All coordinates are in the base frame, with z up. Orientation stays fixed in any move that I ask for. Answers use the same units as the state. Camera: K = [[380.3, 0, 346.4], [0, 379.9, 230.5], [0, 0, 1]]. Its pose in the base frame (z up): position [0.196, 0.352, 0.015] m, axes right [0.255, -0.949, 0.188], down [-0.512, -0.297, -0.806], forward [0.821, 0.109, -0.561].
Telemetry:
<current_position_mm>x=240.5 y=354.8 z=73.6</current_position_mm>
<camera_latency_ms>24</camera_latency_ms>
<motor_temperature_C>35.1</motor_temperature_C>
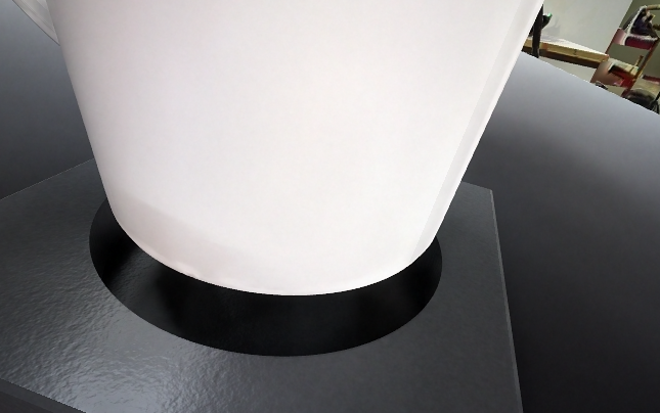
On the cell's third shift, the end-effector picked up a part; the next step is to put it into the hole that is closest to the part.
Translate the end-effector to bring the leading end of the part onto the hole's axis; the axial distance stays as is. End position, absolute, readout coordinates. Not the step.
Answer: x=237.1 y=353.8 z=73.6
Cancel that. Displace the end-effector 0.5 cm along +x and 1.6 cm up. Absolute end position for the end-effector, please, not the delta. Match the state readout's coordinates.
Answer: x=245.5 y=354.8 z=89.6
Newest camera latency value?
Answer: 24 ms
